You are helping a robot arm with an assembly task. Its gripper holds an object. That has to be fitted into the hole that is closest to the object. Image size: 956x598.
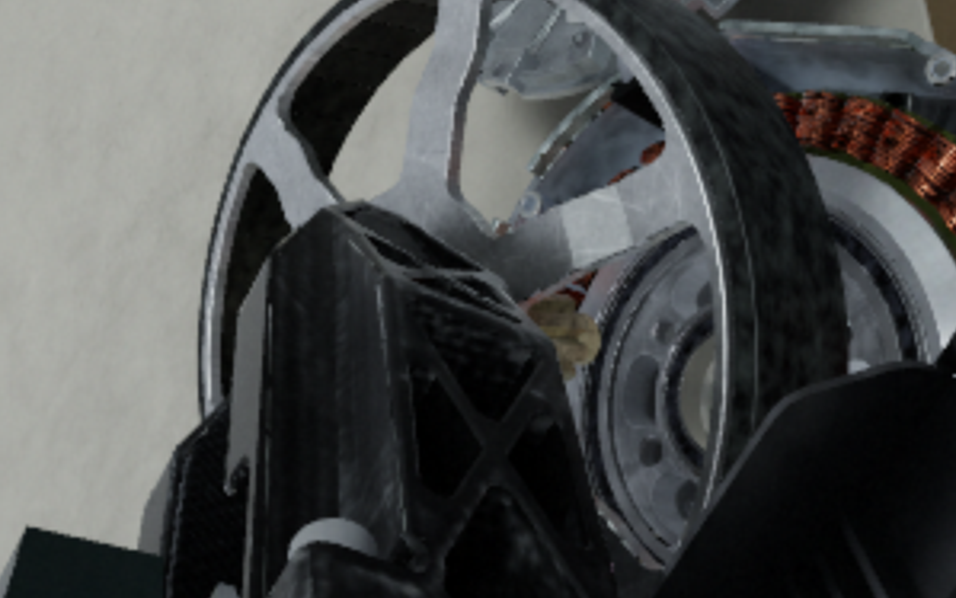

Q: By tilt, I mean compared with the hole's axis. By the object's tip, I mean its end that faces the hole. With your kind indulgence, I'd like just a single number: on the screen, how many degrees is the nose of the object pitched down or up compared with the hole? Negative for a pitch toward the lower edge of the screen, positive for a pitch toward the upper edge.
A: +10.5°

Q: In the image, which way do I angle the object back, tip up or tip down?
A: Tip down

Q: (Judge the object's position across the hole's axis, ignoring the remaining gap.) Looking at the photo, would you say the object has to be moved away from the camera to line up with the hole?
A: No
